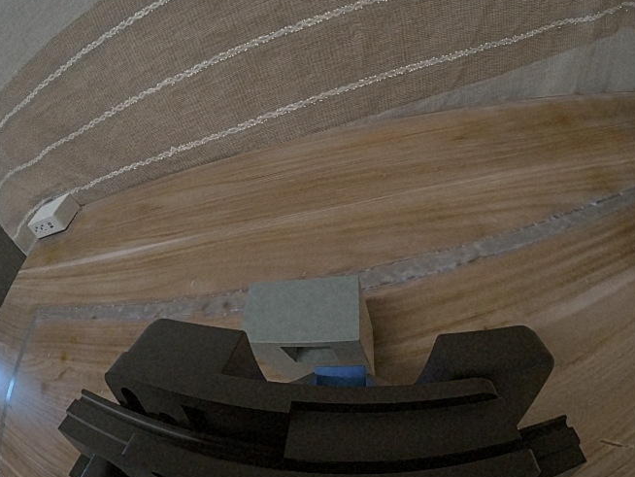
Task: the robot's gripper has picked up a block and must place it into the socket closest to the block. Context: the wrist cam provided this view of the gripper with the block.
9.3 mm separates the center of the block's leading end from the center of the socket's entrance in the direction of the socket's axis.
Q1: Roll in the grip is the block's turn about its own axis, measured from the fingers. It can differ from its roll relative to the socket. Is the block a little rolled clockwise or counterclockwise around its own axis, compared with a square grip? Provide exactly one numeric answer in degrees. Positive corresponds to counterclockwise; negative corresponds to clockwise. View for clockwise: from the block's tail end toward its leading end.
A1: +10
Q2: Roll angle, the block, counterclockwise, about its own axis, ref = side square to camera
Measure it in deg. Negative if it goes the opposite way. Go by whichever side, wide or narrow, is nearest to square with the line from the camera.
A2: +9
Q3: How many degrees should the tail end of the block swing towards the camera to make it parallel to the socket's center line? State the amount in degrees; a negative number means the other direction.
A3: +2
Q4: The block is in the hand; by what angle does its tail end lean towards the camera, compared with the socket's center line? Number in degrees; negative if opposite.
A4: -2
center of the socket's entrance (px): x=311, y=355
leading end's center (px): x=343, y=371
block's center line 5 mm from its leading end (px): x=343, y=380
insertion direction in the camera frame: [0.02, -0.67, 0.74]
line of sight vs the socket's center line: 72°
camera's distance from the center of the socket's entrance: 17.2 cm
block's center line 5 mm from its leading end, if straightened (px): x=343, y=380
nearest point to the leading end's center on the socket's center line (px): x=310, y=370
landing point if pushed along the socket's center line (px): x=343, y=356
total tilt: 2°
